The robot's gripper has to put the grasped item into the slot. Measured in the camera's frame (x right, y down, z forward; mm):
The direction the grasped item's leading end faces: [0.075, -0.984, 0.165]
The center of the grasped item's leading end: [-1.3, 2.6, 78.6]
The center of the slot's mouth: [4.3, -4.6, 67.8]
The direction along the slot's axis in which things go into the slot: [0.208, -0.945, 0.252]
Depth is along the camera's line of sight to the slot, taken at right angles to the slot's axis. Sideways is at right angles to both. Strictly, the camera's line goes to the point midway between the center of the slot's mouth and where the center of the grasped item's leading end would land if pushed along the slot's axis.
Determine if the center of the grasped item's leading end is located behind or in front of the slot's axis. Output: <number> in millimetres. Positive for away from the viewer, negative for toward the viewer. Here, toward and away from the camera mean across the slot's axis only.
+12.5

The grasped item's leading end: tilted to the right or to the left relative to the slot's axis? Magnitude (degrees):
Left, 8 degrees

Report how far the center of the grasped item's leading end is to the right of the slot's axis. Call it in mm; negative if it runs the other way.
-4.1

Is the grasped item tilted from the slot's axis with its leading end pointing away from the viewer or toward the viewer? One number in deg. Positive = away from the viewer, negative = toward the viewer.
-5
